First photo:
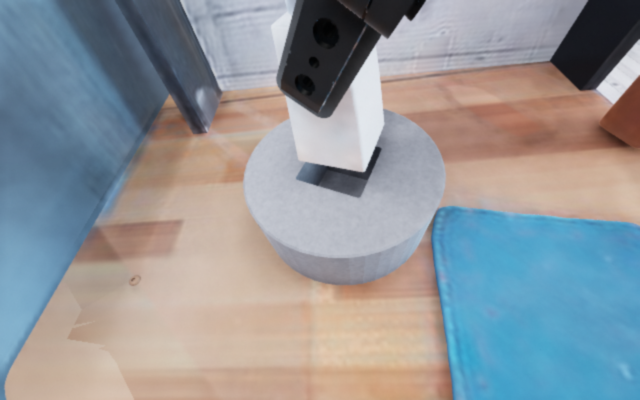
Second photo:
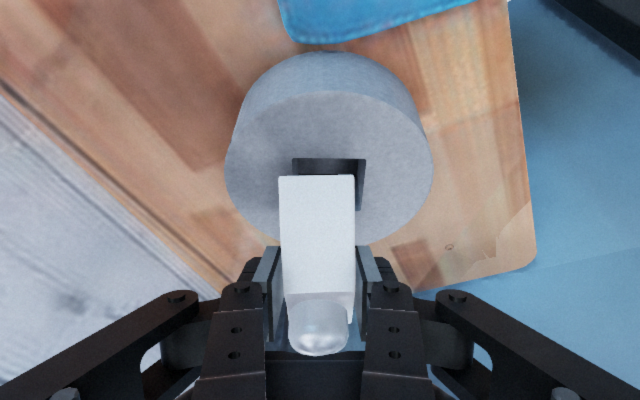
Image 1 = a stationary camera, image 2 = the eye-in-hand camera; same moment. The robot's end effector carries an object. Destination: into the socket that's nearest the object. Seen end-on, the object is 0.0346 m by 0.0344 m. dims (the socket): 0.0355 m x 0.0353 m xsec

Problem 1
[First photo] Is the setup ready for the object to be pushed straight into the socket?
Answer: Not yet. Swing the object's back end 3.9 degrees to the right, pivoting on its leading end. Shift the object 2.0 mm to the left and 5.0 mm toward the viewer. Then push it straight in.
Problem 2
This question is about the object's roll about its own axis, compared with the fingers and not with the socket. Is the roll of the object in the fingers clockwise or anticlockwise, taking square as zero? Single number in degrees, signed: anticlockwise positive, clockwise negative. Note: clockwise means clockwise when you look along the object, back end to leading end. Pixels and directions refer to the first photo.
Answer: 1.5
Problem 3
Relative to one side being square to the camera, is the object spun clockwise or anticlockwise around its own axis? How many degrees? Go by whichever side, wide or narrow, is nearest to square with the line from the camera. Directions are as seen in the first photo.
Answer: Clockwise, 25.3 degrees
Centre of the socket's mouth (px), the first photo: (339, 163)
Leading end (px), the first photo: (342, 142)
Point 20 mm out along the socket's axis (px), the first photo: (337, 133)
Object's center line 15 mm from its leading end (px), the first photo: (338, 117)
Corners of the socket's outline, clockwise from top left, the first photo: (322, 134), (382, 147), (360, 198), (294, 179)
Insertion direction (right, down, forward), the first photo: [0.11, 0.56, 0.82]
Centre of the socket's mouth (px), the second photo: (328, 186)
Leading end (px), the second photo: (317, 199)
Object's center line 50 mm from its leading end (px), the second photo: (317, 293)
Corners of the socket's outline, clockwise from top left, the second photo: (291, 157), (366, 158), (360, 211), (294, 210)
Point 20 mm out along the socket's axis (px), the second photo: (328, 215)
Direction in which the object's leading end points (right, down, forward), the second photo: [0.00, -0.74, 0.67]
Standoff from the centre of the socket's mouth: 9.6 mm
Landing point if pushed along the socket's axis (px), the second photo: (317, 186)
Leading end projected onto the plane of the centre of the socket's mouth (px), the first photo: (342, 156)
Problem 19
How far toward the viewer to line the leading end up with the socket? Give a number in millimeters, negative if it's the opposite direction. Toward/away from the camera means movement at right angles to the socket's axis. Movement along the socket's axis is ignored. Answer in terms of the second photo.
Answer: 0.2
